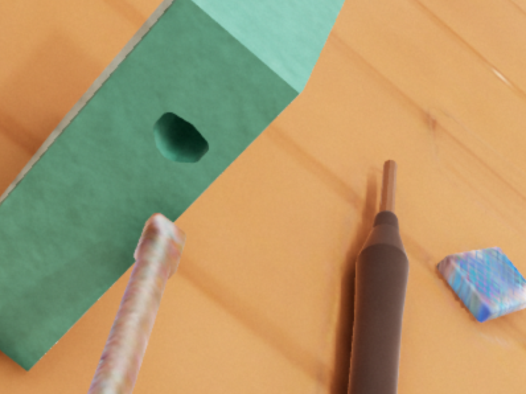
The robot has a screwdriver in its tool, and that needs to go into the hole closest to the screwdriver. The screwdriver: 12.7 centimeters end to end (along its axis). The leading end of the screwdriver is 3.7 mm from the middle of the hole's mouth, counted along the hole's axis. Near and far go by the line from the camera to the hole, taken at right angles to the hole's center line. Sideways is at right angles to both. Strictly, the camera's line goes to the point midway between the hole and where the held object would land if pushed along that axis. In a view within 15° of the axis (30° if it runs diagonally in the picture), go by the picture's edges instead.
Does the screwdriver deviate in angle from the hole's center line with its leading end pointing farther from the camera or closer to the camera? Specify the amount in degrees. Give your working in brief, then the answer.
If it were straight, the screwdriver would be seen about 35° from end-on
It's seen about 27° from end-on
Its back end leans 35 - 27 = 8° closer to the camera, so its leading end points farther from the camera
Final answer: Farther, 8 degrees
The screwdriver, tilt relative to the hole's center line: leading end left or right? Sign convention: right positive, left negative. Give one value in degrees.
-4
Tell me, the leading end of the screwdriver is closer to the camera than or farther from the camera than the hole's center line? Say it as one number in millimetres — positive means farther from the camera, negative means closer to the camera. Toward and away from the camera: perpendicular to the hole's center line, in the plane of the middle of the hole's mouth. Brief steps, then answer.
Leading end at (166, 228), hole at (178, 140)
Gap along the axis ≈ 3.7 mm
Pushed straight in, it lands at (175, 213)
Its miss has a component of 64.6 px farther from the camera
Scale that way ≈ 6.84 px/mm
Offset = 64.6 / 6.84 = 9.4 mm
Final answer: 9.4
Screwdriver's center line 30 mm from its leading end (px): (125, 352)
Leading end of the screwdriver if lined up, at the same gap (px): (169, 154)
